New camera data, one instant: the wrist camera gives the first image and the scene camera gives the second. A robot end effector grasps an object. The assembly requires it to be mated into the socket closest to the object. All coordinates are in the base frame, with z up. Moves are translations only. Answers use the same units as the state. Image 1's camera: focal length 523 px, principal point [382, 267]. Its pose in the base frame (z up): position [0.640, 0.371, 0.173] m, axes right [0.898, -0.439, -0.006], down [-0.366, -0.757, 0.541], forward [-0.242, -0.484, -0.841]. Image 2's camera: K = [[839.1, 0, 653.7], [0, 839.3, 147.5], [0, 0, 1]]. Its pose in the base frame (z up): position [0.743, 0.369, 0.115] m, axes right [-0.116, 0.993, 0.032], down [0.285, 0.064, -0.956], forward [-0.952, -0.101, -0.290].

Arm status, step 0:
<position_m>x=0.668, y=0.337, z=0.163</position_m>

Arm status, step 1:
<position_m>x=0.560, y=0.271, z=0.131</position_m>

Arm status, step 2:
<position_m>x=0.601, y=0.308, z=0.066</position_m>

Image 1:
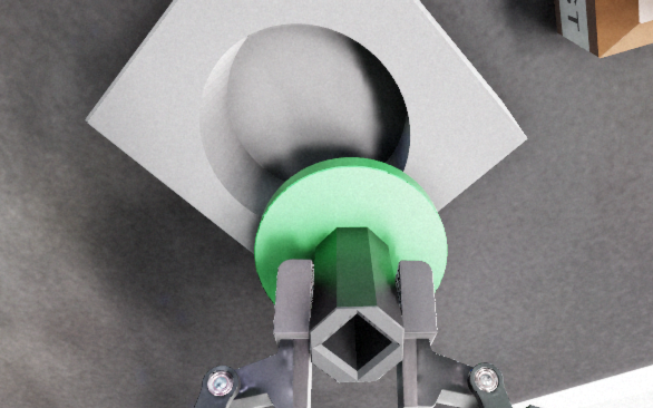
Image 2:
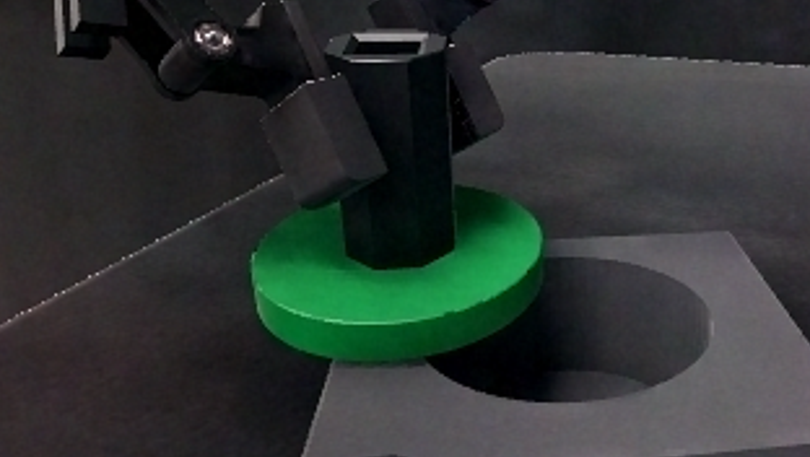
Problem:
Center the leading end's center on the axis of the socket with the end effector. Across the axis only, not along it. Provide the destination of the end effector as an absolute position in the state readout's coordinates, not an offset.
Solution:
x=0.604, y=0.341, z=0.066
